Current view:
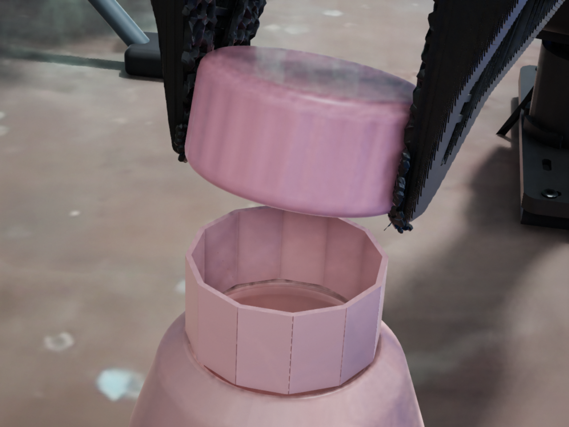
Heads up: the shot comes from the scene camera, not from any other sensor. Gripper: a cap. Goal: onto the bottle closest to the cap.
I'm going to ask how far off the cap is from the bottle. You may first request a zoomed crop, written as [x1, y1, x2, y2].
[130, 60, 470, 400]
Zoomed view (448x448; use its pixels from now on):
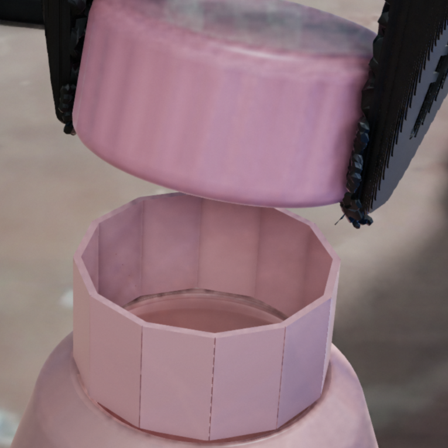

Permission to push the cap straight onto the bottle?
Not yet. Tilt the cap's rear end 8° left and 13° closer to the camera, pivoting on its leading end. Shift the cap 1.2 mm left and 6.5 mm closer to the camera. Then guide it straight on.
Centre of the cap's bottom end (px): (220, 157)
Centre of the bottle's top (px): (207, 257)
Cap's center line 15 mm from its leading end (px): (236, 76)
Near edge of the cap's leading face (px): (222, 205)
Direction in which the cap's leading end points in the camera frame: [-0.19, 0.93, 0.31]
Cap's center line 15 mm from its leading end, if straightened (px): (224, 81)
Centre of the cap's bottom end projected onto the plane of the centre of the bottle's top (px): (215, 238)
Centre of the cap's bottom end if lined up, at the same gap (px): (212, 176)
